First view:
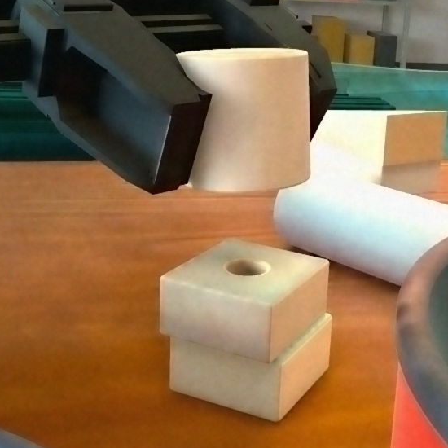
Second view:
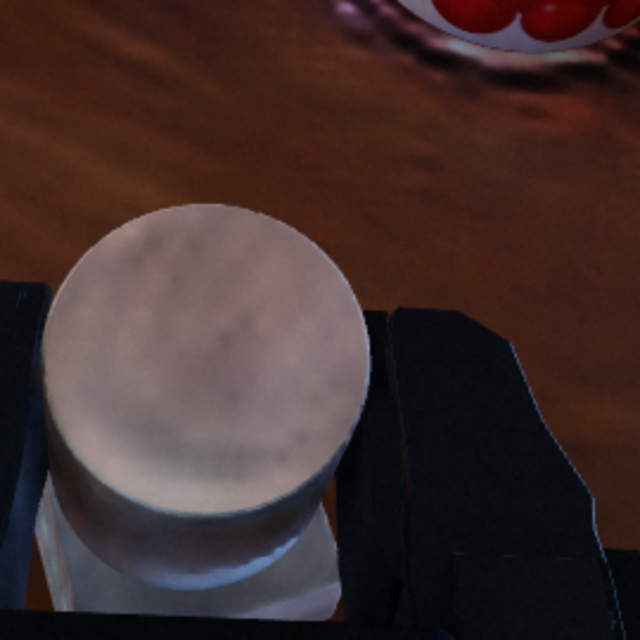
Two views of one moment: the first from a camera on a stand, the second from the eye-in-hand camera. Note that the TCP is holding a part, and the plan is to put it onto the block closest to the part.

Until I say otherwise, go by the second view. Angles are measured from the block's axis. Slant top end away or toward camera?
away
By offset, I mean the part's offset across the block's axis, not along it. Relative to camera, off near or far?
Near
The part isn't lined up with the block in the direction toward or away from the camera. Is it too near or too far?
Too near
